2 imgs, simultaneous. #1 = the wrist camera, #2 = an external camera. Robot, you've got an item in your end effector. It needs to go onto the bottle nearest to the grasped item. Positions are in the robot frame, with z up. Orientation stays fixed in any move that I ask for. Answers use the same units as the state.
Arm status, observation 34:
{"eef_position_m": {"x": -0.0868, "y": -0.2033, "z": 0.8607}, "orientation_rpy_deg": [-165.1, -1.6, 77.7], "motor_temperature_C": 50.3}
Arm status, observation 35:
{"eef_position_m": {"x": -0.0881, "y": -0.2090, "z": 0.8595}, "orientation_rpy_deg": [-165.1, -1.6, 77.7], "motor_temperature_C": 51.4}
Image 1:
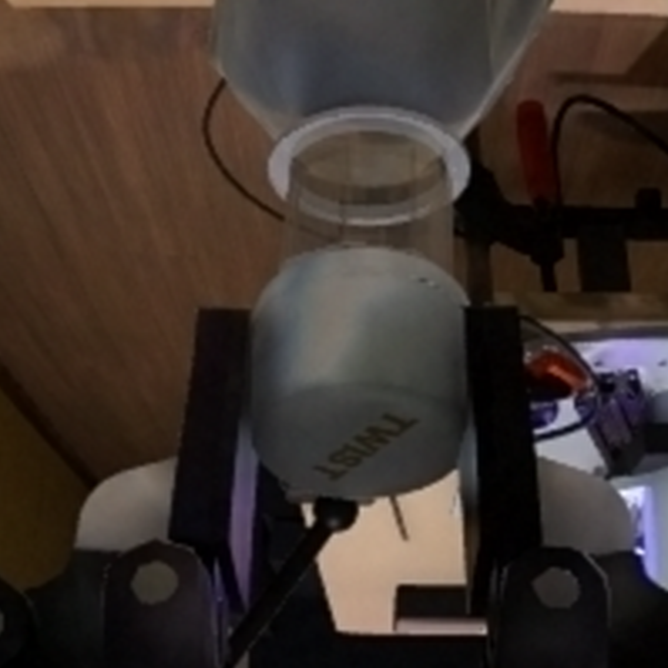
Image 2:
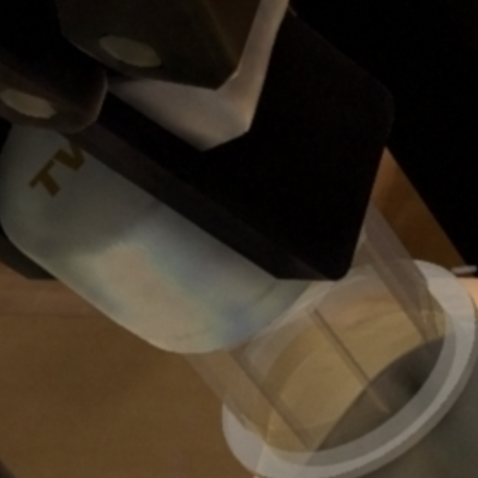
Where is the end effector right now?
{"x": -0.0881, "y": -0.2090, "z": 0.8595}
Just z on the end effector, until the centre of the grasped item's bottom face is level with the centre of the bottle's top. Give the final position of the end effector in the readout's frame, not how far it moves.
{"x": -0.0881, "y": -0.2090, "z": 0.8532}
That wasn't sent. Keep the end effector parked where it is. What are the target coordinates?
{"x": -0.0881, "y": -0.2090, "z": 0.8595}
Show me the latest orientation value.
[-165.1, -1.6, 77.7]
